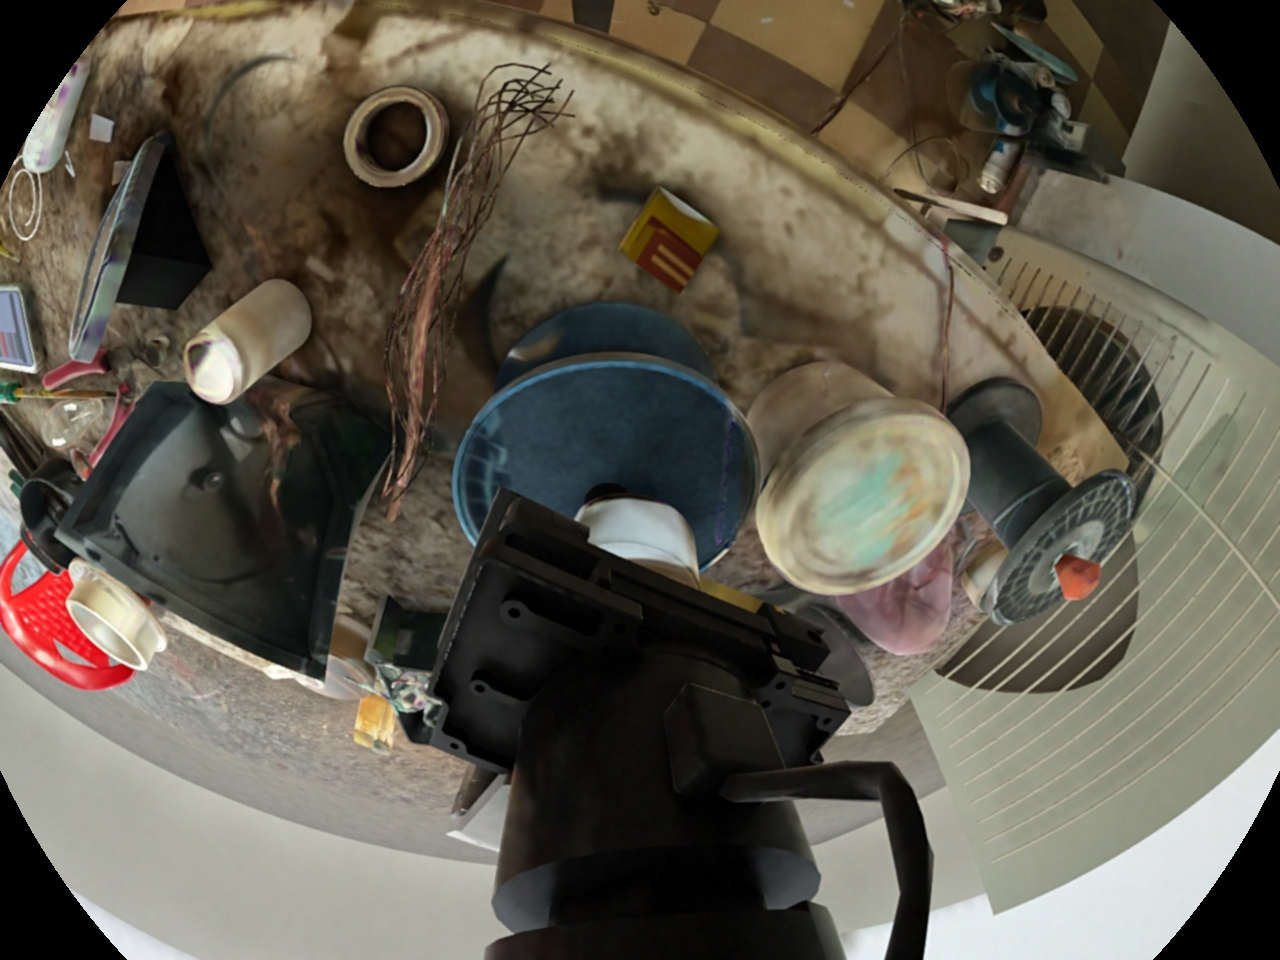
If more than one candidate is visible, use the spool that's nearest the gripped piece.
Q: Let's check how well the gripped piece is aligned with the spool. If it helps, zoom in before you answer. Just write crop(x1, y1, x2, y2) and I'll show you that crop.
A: crop(310, 160, 960, 810)
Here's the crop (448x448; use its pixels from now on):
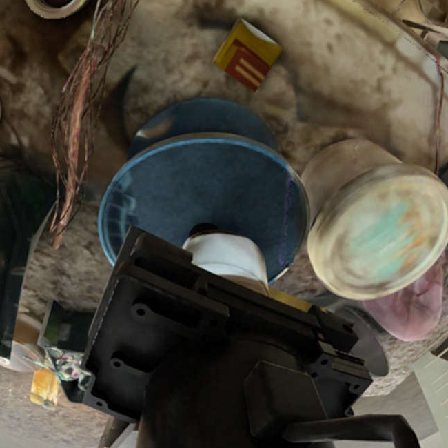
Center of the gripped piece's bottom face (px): (222, 262)
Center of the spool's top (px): (206, 235)
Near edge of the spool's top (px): (195, 140)
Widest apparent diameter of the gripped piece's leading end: 86 px
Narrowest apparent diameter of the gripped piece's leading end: 62 px
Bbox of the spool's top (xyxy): [103, 141, 306, 299]
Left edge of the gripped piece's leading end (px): (180, 260)
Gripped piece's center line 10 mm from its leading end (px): (219, 274)
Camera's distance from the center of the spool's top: 20.4 cm
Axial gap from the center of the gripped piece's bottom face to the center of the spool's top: 11.8 mm
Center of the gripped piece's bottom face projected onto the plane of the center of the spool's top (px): (220, 249)
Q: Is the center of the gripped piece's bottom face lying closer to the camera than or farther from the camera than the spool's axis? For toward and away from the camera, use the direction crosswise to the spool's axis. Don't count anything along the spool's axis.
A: Farther
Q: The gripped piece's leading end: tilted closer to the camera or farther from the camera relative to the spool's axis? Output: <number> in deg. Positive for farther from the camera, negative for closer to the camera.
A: 3
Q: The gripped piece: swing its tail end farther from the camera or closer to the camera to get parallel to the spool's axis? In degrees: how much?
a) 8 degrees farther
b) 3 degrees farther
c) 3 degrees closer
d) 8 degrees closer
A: b
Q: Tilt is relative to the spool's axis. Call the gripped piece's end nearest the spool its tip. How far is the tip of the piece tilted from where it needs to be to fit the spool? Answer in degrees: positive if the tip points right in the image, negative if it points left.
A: +13°
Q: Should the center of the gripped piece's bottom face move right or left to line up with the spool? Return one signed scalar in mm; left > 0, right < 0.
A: 8.0
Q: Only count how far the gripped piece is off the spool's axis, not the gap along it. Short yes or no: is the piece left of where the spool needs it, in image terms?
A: No
